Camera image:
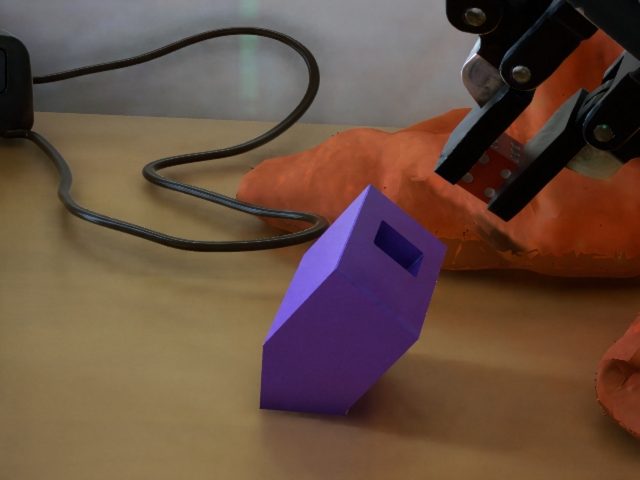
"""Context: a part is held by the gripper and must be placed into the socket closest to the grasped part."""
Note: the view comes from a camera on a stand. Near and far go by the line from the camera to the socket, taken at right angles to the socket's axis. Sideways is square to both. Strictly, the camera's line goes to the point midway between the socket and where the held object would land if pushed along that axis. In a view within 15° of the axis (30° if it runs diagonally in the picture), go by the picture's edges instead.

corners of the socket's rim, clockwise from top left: [382, 219], [424, 253], [416, 278], [372, 242]
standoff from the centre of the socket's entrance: 27.4 mm
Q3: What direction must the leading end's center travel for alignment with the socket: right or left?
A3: left
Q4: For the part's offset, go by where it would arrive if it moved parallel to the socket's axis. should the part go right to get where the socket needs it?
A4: no
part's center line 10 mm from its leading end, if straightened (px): [496, 157]
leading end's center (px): [472, 182]
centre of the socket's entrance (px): [399, 248]
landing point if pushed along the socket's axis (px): [409, 247]
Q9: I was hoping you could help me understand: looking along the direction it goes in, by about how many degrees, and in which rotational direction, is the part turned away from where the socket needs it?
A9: 6.9° counterclockwise
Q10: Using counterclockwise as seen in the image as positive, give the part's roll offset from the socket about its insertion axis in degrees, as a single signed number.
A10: 6.9
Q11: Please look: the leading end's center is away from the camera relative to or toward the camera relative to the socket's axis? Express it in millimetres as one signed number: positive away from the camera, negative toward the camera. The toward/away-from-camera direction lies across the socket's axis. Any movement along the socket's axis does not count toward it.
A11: +5.5
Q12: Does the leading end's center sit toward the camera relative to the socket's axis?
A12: no
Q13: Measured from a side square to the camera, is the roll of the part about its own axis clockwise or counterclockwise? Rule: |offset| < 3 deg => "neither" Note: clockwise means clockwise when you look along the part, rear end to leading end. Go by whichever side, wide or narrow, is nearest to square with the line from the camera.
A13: counterclockwise
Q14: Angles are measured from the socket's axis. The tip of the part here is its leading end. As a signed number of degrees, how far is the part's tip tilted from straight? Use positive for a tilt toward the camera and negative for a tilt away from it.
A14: -2.4°
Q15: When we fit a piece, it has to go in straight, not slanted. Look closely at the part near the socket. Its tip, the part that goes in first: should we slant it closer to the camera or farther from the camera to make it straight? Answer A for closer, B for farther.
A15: A
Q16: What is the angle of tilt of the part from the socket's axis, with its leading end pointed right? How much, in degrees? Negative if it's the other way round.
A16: +3.2
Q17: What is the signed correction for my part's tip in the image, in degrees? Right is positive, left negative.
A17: -3.2°
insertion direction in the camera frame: [-0.61, 0.65, 0.45]
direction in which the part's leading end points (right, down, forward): [-0.55, 0.68, 0.48]
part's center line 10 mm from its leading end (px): [494, 156]
